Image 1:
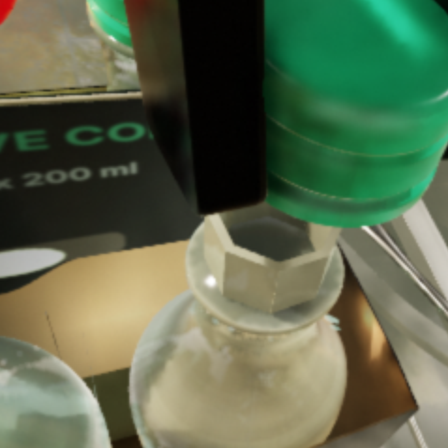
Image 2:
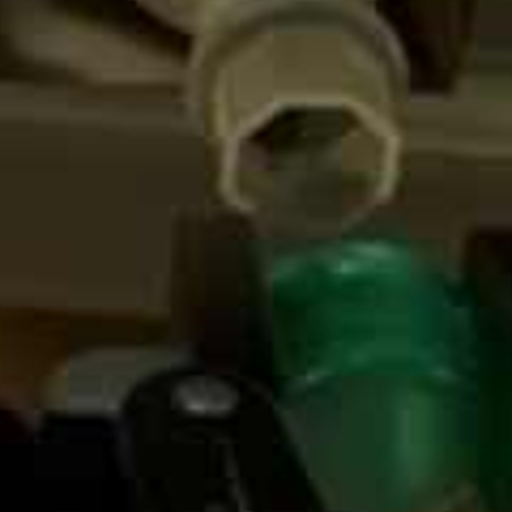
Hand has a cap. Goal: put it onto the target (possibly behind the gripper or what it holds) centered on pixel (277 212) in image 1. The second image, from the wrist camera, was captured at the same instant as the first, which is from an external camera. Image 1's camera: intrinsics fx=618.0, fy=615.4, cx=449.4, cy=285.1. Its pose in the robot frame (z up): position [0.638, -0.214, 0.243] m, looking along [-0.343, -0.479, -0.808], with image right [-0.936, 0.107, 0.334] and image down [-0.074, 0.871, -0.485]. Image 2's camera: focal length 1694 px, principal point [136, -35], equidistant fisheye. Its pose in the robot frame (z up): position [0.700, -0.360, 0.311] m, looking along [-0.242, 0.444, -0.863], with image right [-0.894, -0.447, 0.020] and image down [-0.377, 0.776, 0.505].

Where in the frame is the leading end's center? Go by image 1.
[331, 146]
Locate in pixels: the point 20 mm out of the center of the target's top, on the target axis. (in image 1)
[295, 118]
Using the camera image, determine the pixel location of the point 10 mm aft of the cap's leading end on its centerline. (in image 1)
[346, 82]
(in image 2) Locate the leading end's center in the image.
[345, 337]
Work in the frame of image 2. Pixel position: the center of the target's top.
[310, 167]
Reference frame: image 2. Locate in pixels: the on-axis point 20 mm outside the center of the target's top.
[330, 288]
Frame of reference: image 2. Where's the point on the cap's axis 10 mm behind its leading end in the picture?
[356, 405]
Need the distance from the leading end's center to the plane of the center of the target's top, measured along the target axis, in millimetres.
20.9
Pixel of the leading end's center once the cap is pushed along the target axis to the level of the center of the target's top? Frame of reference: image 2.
[323, 209]
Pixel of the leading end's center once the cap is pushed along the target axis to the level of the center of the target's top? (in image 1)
[306, 239]
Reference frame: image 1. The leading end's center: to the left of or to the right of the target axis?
Right
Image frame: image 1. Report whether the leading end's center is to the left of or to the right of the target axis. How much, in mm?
4.9 mm right
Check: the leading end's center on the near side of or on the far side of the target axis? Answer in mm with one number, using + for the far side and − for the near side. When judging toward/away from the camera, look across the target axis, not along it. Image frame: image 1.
-3.7
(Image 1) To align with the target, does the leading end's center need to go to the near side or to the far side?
Far side
